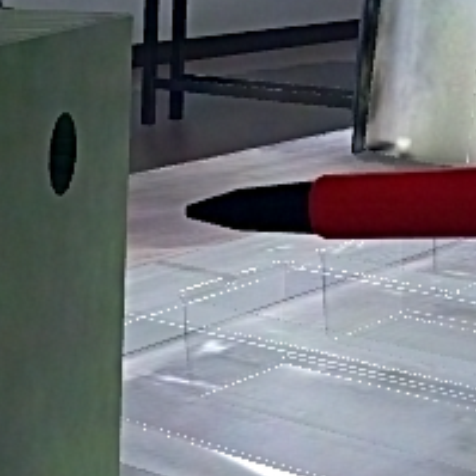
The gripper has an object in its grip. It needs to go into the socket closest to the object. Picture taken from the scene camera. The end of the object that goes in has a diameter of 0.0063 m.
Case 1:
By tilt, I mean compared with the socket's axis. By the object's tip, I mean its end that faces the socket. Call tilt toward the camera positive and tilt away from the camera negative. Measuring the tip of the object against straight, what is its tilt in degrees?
-2.9°

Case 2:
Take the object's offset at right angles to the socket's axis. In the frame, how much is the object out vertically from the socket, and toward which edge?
4.6 mm, toward the bottom edge

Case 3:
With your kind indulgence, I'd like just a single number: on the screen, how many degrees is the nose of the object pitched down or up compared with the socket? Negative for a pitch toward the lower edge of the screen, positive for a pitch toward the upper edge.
-6.5°

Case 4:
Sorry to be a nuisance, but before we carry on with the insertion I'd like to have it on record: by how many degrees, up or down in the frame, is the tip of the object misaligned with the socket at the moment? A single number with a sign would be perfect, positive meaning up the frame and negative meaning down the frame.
-6.5°
